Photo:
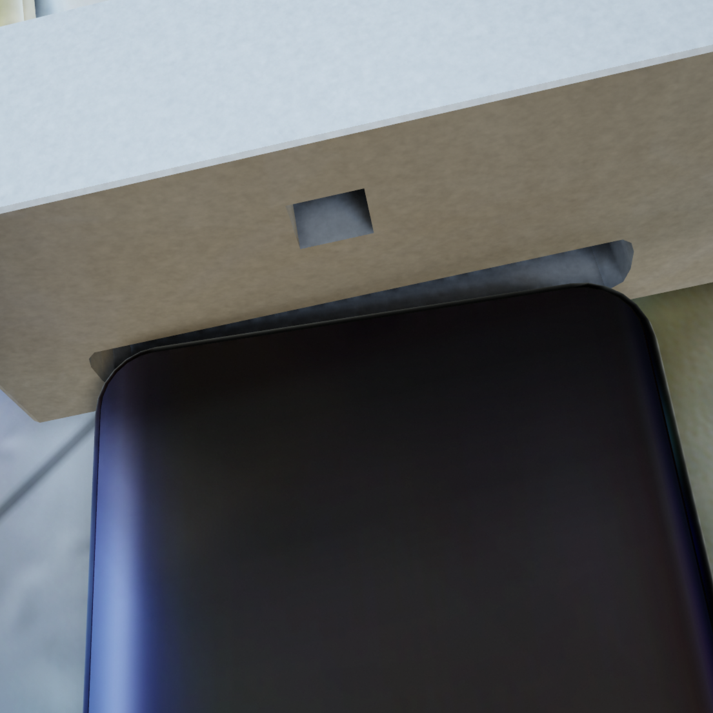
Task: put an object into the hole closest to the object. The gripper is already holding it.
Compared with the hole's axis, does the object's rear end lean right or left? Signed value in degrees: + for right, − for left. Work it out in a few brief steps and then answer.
Leading end at (359, 323)
30 mm back along its center line: (382, 579)
If it were straight, that would be at (407, 571)
The difference has a component of 26.1 px left
At about 9.56 px/mm, that's 26.1 / 9.56 = 2.7 mm
Its rear end leans asin(2.7 / 30) = 5° that way, so its leading end points right
Final answer: -5

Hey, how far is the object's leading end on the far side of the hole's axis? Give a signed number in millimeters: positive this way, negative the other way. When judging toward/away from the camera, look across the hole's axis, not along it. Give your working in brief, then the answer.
Leading end at (359, 323), hole at (359, 320)
Gap along the axis ≈ 3.0 mm
Pushed straight in, it lands at (355, 302)
Its miss has a component of 18.2 px toward the camera
Scale that way ≈ 4.07 px/mm
Offset = 18.2 / 4.07 = 4.5 mm
Final answer: -4.5

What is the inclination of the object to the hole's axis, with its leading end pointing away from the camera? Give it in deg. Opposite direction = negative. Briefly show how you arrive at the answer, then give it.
If it were straight, the object would be seen about 61° from end-on
It's seen about 65° from end-on
Its rear end leans 65 - 61 = 4° away from the camera, so its leading end points toward the camera
Final answer: -4

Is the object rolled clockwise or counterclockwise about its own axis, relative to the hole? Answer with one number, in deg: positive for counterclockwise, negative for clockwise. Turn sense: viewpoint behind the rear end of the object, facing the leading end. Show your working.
Across its leading end, its midline runs from (132, 358) to (608, 286)
Matched to the hole, that would run from (127, 353) to (607, 292)
So it's rolled about 3° counterclockwise
Final answer: 3
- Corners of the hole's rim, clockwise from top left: (82, 355), (637, 236), (627, 286), (114, 394)
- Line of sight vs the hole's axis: 61°
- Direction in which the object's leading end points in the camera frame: [-0.06, -0.89, 0.44]
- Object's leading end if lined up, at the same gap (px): (363, 341)
